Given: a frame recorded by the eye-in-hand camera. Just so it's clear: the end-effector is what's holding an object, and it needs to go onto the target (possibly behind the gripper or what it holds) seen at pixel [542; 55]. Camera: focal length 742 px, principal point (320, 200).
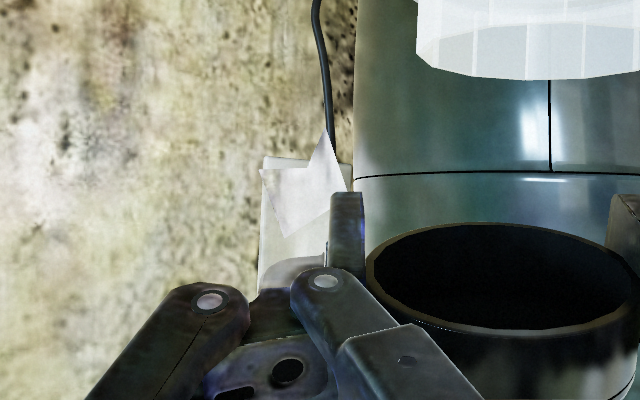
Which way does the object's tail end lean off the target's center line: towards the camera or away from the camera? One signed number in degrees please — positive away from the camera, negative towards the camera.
21
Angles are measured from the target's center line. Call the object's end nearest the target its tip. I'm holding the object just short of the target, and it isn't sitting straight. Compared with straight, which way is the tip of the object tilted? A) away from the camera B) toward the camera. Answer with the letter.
B
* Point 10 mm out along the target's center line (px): (540, 106)
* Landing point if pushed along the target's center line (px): (506, 61)
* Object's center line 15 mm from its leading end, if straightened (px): (494, 343)
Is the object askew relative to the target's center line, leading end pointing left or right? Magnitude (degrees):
Right, 1 degree
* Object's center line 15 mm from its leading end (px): (494, 334)
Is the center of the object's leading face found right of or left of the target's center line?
Left
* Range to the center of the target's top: 15.5 cm
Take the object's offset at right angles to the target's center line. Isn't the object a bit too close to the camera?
No
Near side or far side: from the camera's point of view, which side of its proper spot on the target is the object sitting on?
Far side
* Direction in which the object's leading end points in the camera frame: [-0.03, -0.95, -0.33]
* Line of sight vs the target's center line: 77 degrees
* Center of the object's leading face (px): (497, 269)
